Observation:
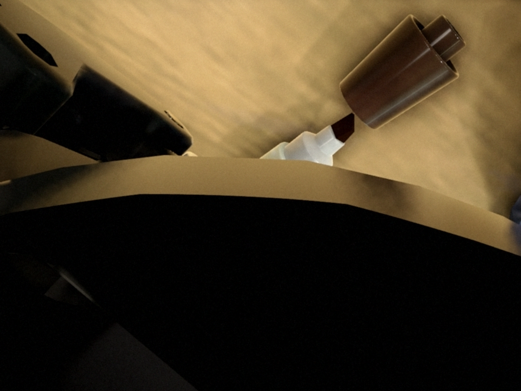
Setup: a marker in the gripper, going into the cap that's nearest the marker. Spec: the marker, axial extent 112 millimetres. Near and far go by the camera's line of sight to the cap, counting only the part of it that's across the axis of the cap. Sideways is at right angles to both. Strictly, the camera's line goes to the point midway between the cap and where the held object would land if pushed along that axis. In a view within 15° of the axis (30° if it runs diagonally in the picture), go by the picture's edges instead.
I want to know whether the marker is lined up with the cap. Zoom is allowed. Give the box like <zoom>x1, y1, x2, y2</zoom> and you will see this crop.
<zoom>290, 70, 420, 200</zoom>
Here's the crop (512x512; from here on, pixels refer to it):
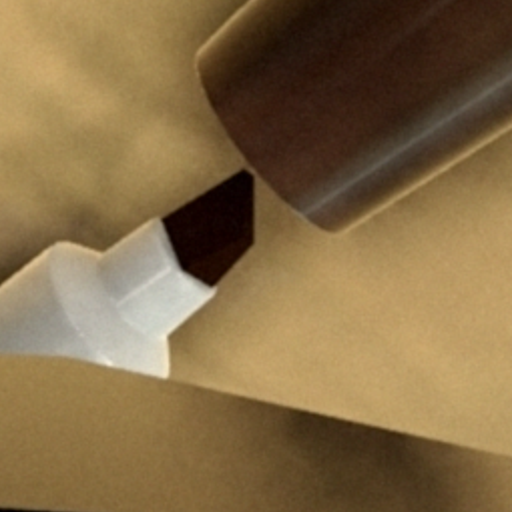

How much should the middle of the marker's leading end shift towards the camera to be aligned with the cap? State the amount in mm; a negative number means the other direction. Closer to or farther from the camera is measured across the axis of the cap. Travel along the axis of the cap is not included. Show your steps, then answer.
Leading end at [258, 191], cap at [271, 142]
Gap along the axis ≈ 2.8 mm
Pushed straight in, it lands at [291, 164]
Its miss has a component of 1.7 px further from the camera
Scale that way ≈ 3.95 px/mm
Offset = 1.7 / 3.95 = 0.4 mm
Final answer: +0.4

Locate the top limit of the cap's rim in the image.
[205, 58]

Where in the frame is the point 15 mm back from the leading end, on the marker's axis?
[91, 321]

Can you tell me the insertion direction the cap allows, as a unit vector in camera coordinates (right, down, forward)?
[0.69, -0.54, -0.48]

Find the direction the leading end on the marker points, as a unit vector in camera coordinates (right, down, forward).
[0.69, -0.54, -0.49]

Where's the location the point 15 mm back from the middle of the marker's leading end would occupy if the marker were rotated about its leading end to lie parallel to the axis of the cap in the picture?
[91, 321]
